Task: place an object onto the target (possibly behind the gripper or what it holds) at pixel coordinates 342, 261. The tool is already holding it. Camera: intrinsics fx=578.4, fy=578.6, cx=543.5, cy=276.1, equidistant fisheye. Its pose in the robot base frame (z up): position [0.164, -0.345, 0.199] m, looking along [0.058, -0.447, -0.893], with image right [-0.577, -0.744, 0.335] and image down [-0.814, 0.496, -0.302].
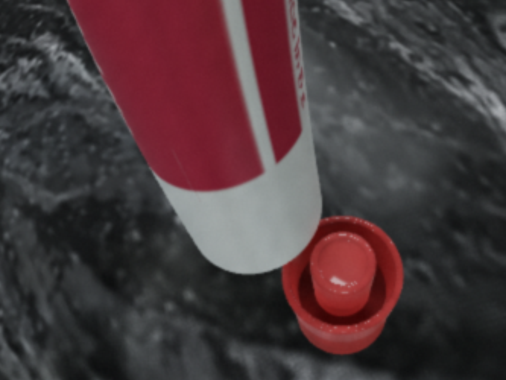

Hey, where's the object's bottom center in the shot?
(256, 212)
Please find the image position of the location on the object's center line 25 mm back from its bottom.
(209, 73)
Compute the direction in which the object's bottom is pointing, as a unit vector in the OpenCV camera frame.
[-0.24, 0.39, 0.89]
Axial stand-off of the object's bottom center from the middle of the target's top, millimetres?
12.1 mm
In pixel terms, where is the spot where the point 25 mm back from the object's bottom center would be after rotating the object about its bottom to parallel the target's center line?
(226, 94)
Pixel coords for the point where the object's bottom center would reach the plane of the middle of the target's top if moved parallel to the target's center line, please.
(266, 247)
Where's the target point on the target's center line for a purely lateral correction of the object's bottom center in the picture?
(344, 229)
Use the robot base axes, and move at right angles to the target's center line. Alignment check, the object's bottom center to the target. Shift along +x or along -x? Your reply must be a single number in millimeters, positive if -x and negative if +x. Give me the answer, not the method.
7.7
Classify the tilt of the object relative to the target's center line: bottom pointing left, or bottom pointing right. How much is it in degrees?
Right, 4 deg
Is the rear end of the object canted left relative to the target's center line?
Yes
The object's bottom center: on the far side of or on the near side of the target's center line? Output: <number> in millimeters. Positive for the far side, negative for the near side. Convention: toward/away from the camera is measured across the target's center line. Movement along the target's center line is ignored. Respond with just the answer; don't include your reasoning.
3.9
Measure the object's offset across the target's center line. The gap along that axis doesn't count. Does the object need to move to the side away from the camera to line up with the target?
No
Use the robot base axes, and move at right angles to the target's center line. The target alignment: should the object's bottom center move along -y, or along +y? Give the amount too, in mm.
-y, 8.4 mm
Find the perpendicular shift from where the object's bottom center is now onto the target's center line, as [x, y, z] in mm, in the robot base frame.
[-7.7, -8.4, 0.0]
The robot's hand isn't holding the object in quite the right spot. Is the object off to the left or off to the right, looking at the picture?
It's off to the left.
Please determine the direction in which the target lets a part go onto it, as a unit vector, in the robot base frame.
[0.00, 0.00, -1.00]
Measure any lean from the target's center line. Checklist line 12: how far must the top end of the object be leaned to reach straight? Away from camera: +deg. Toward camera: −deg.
-6°
